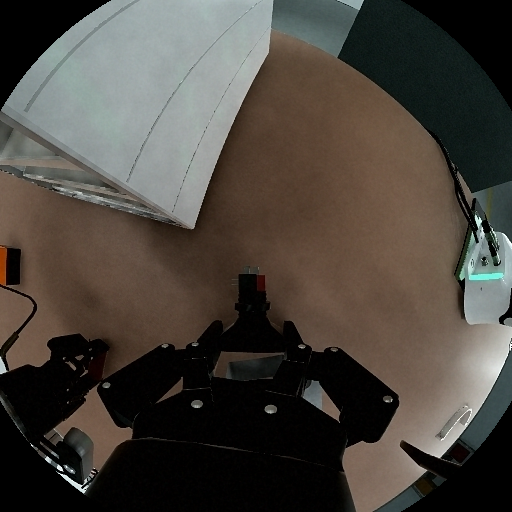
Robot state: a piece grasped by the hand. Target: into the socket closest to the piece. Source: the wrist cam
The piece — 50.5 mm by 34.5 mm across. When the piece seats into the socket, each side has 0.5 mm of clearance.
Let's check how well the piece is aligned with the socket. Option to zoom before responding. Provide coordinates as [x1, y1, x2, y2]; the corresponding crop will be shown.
[130, 210, 320, 400]
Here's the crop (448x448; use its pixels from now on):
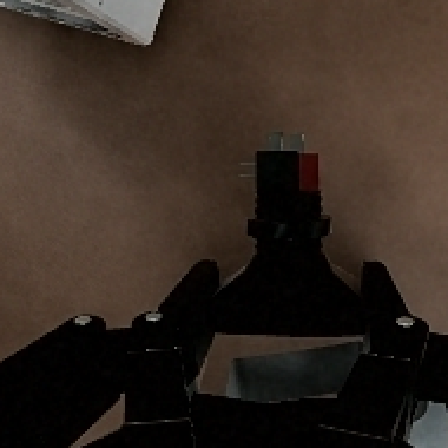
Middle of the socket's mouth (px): [299, 372]
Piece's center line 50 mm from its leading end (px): [288, 176]
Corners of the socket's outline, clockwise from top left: [232, 358], [361, 339], [379, 384], [223, 406]
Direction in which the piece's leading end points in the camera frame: [0.01, 0.99, -0.11]
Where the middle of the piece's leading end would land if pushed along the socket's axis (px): [298, 372]
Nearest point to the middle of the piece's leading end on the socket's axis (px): [289, 319]
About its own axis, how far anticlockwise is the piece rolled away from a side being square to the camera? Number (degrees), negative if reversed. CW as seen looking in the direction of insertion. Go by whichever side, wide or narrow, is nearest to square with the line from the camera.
-4
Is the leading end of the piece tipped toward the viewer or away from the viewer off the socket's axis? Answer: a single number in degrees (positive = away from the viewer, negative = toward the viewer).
-4
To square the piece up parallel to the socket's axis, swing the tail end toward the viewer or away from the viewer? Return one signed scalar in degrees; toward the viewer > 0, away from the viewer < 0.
4
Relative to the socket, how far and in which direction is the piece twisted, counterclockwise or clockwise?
It's twisted 5° clockwise.
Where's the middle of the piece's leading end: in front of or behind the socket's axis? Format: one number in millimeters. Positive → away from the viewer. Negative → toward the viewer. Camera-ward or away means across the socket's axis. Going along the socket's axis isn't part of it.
0
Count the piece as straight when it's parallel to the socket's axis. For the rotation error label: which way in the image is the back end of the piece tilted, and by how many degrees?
Right, 8°
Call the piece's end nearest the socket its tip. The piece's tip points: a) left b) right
a
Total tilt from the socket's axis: 9°
